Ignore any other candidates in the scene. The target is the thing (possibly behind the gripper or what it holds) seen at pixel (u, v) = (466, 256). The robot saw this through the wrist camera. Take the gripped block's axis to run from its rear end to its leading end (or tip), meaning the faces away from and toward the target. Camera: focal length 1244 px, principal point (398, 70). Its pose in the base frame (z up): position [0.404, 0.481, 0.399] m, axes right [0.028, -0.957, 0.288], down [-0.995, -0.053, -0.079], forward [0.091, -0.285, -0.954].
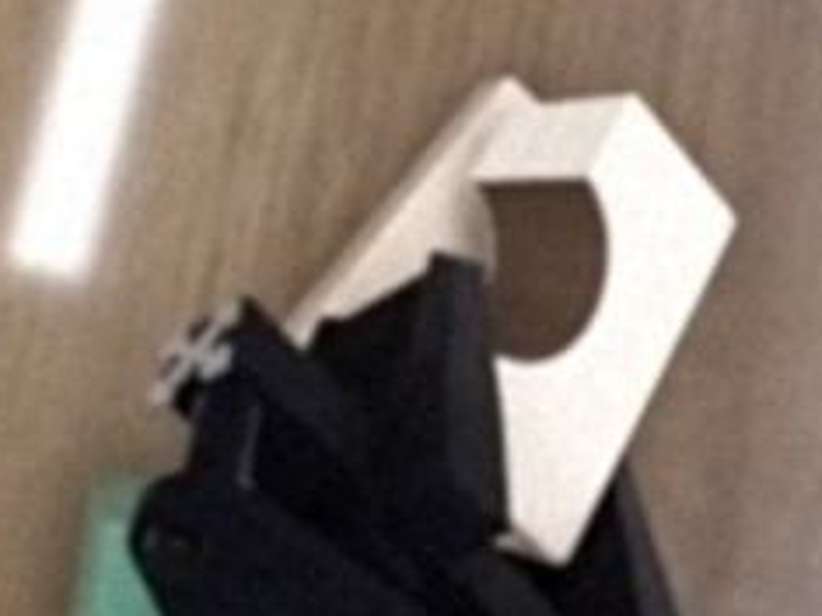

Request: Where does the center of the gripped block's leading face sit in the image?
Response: (472, 308)
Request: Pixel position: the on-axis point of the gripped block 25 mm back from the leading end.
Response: (585, 319)
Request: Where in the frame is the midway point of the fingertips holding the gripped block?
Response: (468, 365)
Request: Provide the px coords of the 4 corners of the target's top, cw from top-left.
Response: (510, 73), (623, 179), (420, 447), (294, 340)
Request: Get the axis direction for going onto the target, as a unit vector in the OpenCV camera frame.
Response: [-0.29, 0.08, 0.95]
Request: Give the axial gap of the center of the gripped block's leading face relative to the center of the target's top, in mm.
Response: 12.9 mm
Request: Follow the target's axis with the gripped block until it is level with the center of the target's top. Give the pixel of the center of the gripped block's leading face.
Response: (446, 300)
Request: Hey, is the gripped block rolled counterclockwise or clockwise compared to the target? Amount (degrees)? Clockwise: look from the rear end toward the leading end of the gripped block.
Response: 0 deg
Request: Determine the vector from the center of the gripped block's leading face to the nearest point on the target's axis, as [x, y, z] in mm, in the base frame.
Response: [7.4, -3.4, 0.0]
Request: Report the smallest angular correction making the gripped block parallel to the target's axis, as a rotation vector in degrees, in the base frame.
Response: [-19, -2, 0]
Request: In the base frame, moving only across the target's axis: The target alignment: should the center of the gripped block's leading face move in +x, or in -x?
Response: +x
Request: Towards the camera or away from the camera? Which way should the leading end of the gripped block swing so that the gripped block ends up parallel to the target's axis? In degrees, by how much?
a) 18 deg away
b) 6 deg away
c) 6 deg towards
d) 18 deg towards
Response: a
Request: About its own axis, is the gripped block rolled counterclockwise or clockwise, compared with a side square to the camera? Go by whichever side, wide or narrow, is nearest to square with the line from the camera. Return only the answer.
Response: clockwise
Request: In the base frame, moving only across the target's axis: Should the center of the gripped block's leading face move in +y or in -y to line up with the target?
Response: -y
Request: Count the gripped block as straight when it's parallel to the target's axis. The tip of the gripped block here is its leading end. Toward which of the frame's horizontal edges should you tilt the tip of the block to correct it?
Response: Toward the top edge
